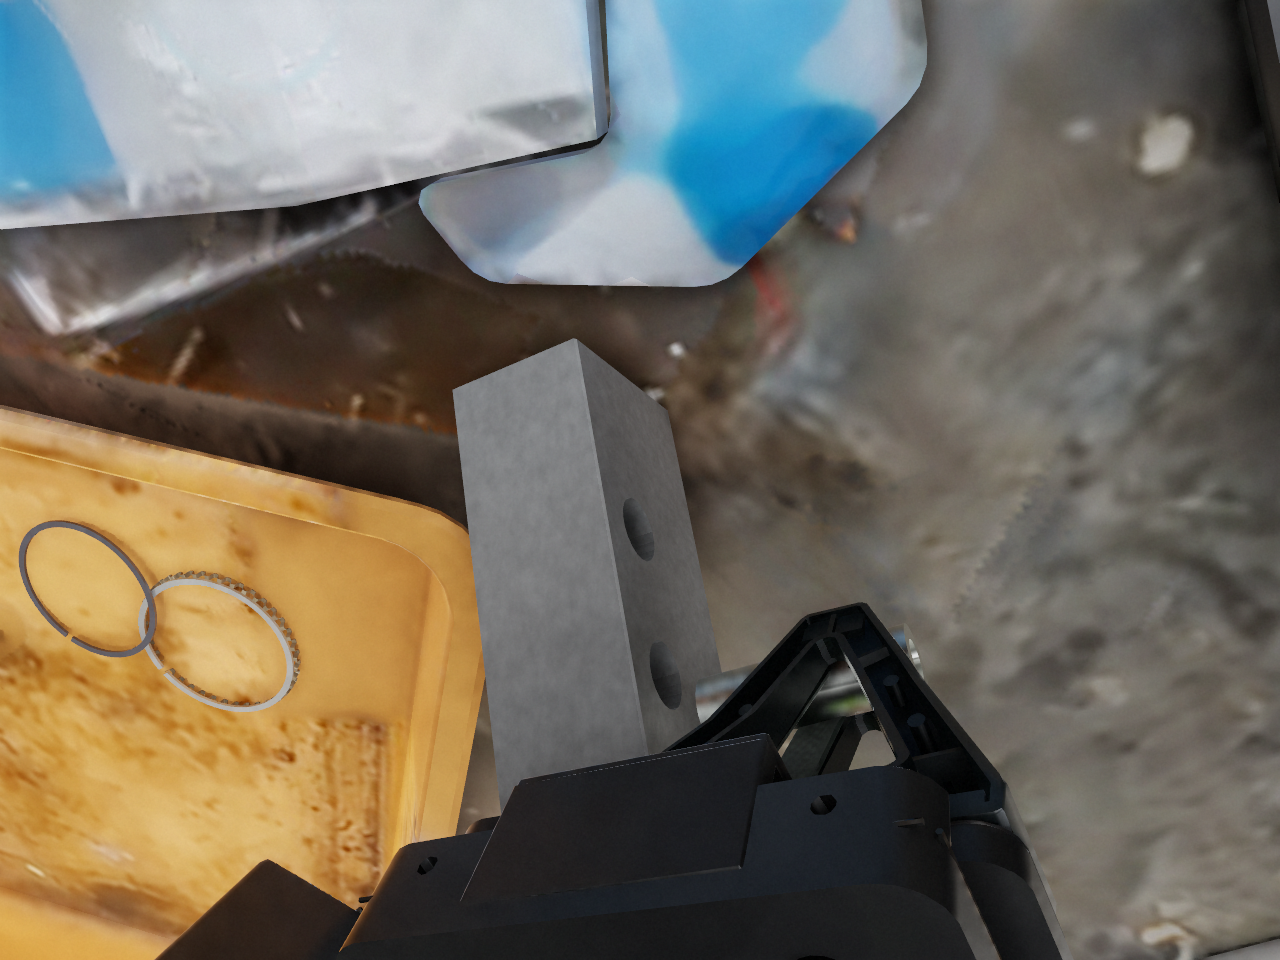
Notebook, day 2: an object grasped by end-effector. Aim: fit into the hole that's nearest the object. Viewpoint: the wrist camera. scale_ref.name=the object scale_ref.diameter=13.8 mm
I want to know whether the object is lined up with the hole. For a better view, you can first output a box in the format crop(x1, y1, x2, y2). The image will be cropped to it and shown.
crop(640, 510, 970, 840)
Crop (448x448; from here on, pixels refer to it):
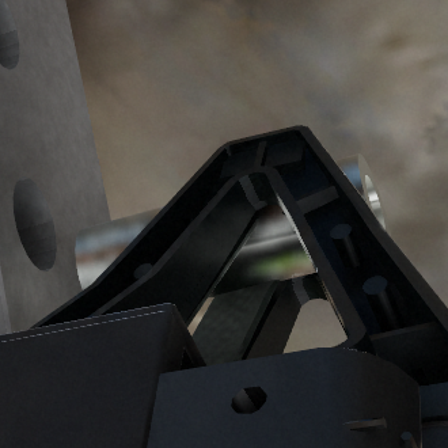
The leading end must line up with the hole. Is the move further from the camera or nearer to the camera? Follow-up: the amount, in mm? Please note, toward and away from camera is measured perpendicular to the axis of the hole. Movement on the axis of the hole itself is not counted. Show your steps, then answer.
Leading end at (95,275), hole at (35,223)
Gap along the axis ≈ 8.1 mm
Pushed straight in, it lands at (46,287)
Its miss has a component of 5.0 px nearer to the camera
Scale that way ≈ 2.57 px/mm
Offset = 5.0 / 2.57 = 1.9 mm
Final answer: Further, 1.9 mm
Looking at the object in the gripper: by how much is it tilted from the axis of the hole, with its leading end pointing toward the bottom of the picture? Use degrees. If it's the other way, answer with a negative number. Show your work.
Leading end at (95,275)
30 mm back along its center line: (290,224)
If it were straight, that would be at (290,226)
The difference has a component of 1.2 px toward the top of the picture
At about 7.39 px/mm, that's 1.2 / 7.39 = 0.2 mm
Its rear end leans asin(0.2 / 30) = 0° that way
Final answer: 0
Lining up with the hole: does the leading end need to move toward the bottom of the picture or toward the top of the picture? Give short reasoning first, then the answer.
Leading end at (95,275), hole at (35,223)
Gap along the axis ≈ 8.1 mm
Pushed straight in, it lands at (46,287)
Its miss has a component of 64.4 px toward the bottom of the picture
Scale that way ≈ 6.78 px/mm
Offset = 64.4 / 6.78 = 9.5 mm
Final answer: Up
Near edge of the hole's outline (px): (16,227)
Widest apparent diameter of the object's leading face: 96 px
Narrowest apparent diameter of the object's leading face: 32 px
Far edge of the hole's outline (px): (53,220)
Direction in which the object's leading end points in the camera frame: [-0.88, 0.32, 0.34]
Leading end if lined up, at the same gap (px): (83,210)
